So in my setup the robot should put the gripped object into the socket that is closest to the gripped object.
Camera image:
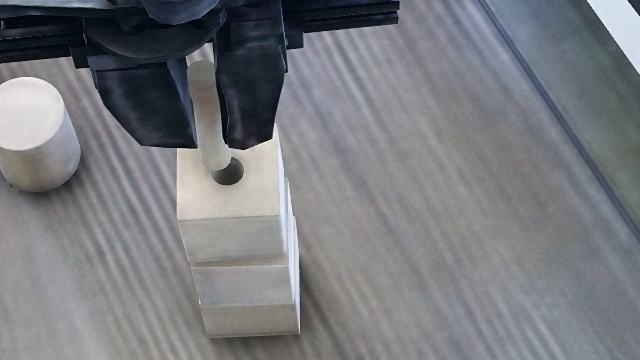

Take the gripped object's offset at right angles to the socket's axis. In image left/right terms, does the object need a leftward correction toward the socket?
No
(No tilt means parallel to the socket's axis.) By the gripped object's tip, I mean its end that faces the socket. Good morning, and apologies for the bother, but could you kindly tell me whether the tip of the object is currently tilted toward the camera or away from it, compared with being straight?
Away
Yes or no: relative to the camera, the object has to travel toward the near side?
Yes
